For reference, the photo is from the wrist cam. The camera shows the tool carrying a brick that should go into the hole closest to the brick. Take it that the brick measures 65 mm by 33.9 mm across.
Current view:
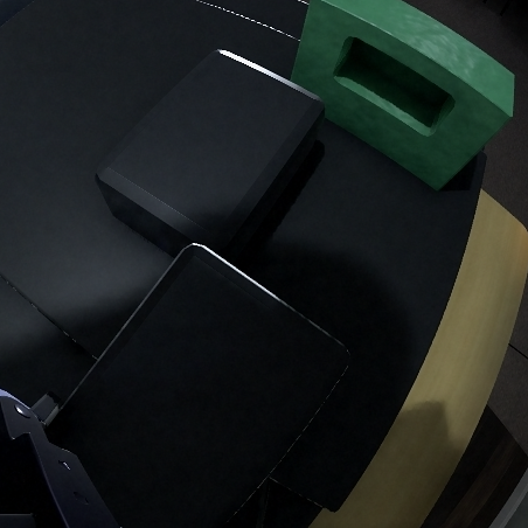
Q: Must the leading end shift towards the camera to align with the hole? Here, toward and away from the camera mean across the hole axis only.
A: no
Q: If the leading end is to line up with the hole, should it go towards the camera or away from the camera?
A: away
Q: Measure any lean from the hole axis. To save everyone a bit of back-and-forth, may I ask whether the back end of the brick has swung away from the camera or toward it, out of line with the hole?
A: Away
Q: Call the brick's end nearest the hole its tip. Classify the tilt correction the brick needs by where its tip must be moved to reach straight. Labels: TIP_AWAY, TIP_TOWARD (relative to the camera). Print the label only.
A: TIP_AWAY
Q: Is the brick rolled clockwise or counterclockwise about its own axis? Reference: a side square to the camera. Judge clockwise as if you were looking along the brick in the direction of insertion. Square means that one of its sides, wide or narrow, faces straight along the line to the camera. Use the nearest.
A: clockwise
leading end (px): (269, 300)
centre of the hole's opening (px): (392, 87)
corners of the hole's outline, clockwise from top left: (347, 32), (459, 100), (428, 139), (330, 78)
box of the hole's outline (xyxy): [330, 32, 459, 139]
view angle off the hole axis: 37.0°
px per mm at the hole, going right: 1.9
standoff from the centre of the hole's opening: 135 mm
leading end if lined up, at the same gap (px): (267, 302)
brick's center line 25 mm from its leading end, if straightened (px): (228, 361)
